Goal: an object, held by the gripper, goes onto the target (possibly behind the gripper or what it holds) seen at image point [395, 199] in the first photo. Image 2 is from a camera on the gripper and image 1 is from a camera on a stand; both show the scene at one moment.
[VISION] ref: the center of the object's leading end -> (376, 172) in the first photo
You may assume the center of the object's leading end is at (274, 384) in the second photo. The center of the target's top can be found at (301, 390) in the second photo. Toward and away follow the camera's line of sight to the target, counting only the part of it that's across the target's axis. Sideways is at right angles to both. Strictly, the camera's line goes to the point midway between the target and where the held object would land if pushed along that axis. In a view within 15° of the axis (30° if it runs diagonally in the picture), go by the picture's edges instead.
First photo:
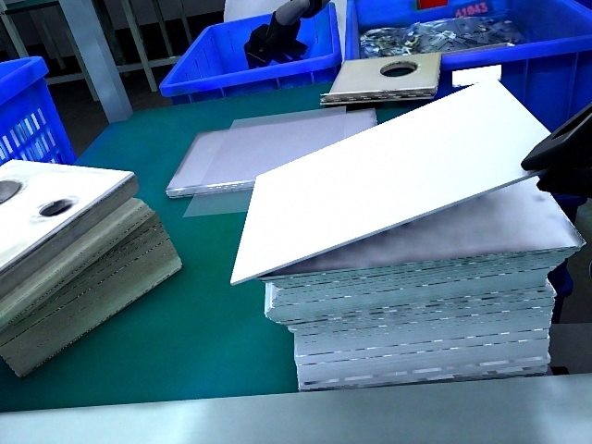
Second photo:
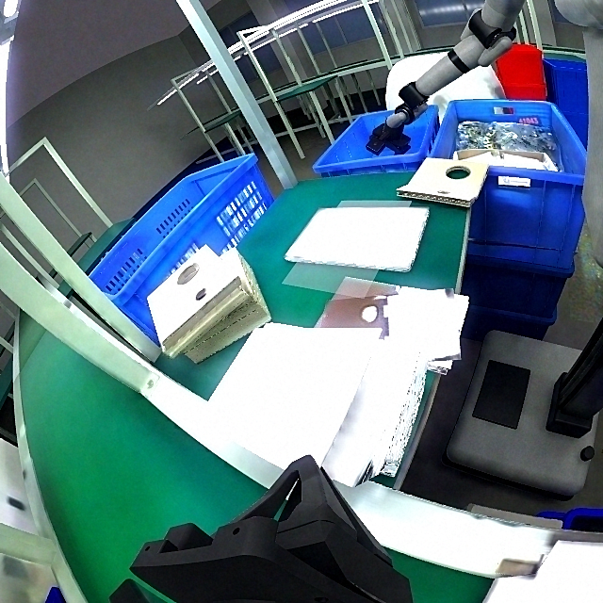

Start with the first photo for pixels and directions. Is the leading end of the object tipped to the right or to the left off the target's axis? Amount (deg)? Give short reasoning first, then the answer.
Leading end at (376, 172)
10 mm back along its center line: (369, 156)
If it were straight, that would be at (374, 155)
The difference has a component of 5.4 px to the left
At about 2.0 px/mm, that's 5.4 / 2.0 = 2.7 mm
Its rear end leans asin(2.7 / 10) = 16° that way, so its leading end points to the right
Answer: 16 degrees right
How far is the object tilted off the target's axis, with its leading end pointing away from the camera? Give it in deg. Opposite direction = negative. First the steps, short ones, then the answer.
Leading end at (376, 172)
10 mm back along its center line: (369, 156)
If it were straight, that would be at (374, 155)
The difference has a component of 0.2 px further from the camera
At about 0.9 px/mm, that's 0.2 / 0.9 = 0.2 mm
Its rear end leans asin(0.2 / 10) = 1° that way, so its leading end points nearer to the camera
Answer: -1
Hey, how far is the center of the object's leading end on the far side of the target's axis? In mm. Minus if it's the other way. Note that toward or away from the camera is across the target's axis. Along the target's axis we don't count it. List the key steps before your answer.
The first photo: leading end at (376, 172), target at (395, 199)
The second photo: leading end at (274, 384), target at (301, 390)
Let g be the gap along the axis, d the offset away from the first photo's camera, and s the offset to the right in the first photo
s ≈ -8.9 mm
In the first photo it looks 14.8 mm out along the axis: 0.85 g + 0.53 d + 0.01 s = 14.8
In the second photo it looks -12.0 mm across the axis (right is positive): 0.95 d + 0.33 s = -12.0
Solving: g = 23.5 mm, d = -9.5 mm
Answer: -9.5
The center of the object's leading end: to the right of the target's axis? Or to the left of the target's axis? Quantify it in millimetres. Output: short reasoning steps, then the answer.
Leading end at (376, 172), target at (395, 199)
Gap along the axis ≈ 23.6 mm
Pushed straight on, it lands at (380, 210)
Its miss has a component of 16.4 px to the left
Scale that way ≈ 1.85 px/mm
Offset = 16.4 / 1.85 = 8.9 mm
Answer: 8.9 mm left
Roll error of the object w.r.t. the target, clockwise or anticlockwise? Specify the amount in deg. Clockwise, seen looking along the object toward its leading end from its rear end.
1 degree anticlockwise
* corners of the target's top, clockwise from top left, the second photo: (266, 321), (411, 353), (355, 489), (210, 413)
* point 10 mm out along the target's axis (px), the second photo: (296, 385)
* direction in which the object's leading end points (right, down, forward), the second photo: [0.58, 0.66, 0.48]
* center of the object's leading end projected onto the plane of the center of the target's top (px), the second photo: (287, 396)
